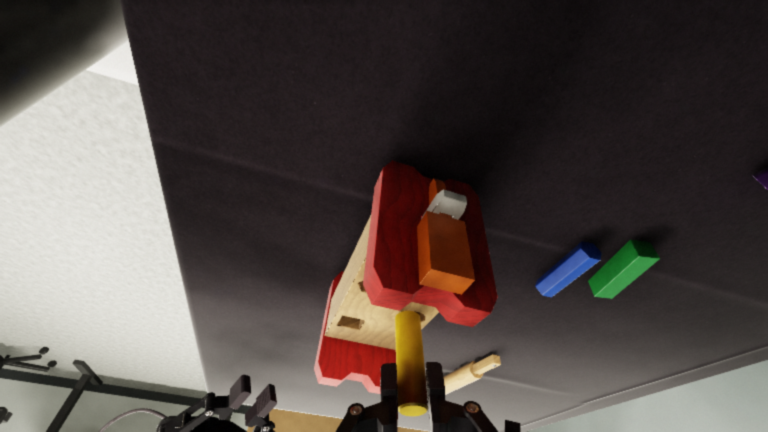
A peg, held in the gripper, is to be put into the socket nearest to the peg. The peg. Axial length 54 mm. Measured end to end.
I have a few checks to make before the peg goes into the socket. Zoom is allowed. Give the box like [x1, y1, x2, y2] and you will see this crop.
[330, 262, 500, 432]
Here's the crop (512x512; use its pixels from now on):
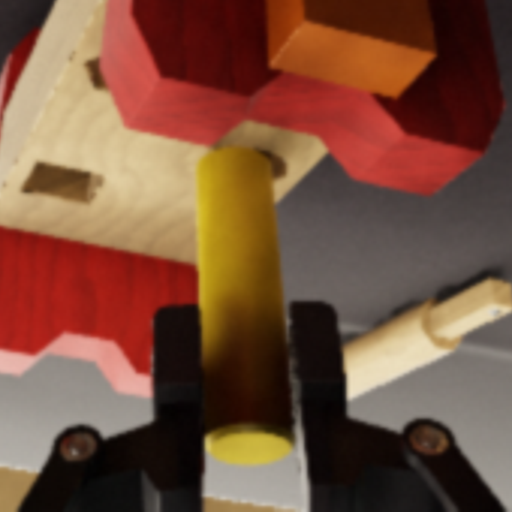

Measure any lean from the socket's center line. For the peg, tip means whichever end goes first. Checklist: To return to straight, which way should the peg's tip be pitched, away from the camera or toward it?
The tip should be pitched 7° toward the camera.

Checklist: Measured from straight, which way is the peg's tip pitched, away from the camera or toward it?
The tip is pitched 7° away from the camera.

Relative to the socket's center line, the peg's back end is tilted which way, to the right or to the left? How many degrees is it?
4° right

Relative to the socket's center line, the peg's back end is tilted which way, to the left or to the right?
right

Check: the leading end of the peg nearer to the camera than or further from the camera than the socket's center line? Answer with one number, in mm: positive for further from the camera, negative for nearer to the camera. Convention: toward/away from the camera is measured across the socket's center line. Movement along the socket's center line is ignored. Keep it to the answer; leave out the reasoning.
-3.9

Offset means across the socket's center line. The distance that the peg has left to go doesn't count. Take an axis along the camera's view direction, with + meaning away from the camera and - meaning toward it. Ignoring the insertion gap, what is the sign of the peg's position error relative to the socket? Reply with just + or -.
-

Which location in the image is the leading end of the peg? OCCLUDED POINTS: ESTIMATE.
(233, 165)

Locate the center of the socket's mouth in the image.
(249, 167)

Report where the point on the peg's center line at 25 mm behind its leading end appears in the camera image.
(240, 281)

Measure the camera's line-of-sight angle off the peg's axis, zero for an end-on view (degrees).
57

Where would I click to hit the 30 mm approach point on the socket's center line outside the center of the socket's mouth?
(248, 315)

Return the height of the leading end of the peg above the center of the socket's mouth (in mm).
1.5

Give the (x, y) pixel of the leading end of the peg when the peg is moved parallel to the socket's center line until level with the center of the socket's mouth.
(233, 158)

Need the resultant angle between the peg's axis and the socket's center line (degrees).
8
